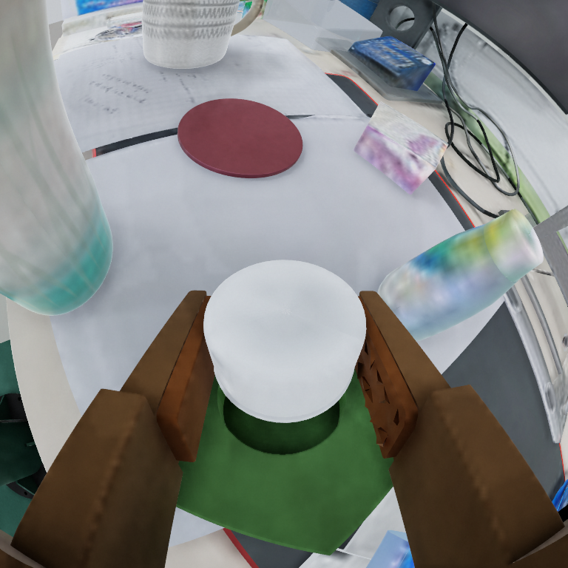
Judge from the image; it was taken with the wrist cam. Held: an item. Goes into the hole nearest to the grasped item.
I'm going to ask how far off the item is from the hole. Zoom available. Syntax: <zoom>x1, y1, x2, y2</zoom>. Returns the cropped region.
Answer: <zoom>130, 260, 400, 530</zoom>
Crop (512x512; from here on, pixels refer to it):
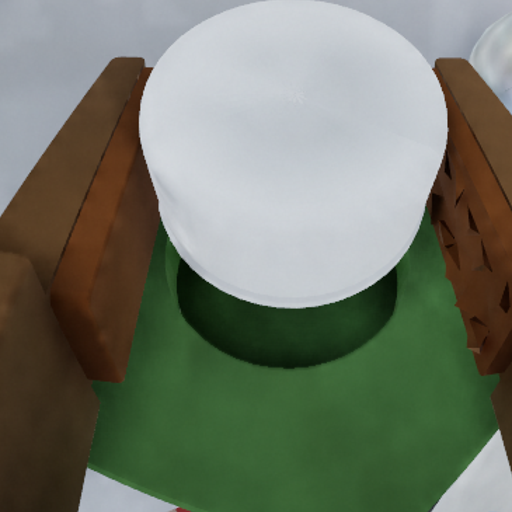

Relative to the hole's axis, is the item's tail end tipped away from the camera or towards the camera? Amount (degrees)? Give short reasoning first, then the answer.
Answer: Leading end at [291, 183]
10 mm back along its center line: [293, 132]
If it were straight, that would be at [292, 128]
The difference has a component of 3.7 px towards the camera
At about 7.7 px/mm, that's 3.7 / 7.7 = 0.5 mm
Its tail end leans asin(0.5 / 10) = 3° that way, so its leading end points away from the camera
Answer: 3° towards

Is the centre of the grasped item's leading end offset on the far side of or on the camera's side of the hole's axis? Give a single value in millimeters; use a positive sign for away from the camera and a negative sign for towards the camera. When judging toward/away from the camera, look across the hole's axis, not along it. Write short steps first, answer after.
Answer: Leading end at [291, 183], hole at [287, 250]
Gap along the axis ≈ 16.3 mm
Pushed straight in, it lands at [290, 246]
Its miss has a component of 3.7 px away from the camera
Scale that way ≈ 6.3 px/mm
Offset = 3.7 / 6.3 = 0.6 mm
Answer: 0.6

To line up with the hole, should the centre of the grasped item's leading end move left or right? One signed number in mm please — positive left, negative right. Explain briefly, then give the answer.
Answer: Leading end at [291, 183], hole at [287, 250]
Gap along the axis ≈ 16.3 mm
Pushed straight in, it lands at [290, 246]
Its miss has a component of 3.3 px right
Scale that way ≈ 7.21 px/mm
Offset = 3.3 / 7.21 = 0.5 mm
Answer: 0.5

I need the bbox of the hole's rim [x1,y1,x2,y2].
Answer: [164, 153, 409, 367]

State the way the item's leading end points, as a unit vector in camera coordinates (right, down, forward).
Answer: [-0.02, 0.71, 0.70]

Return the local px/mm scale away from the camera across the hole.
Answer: 6.3

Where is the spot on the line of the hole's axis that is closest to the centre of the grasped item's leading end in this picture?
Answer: [287, 187]

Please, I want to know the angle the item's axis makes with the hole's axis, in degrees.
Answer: 3
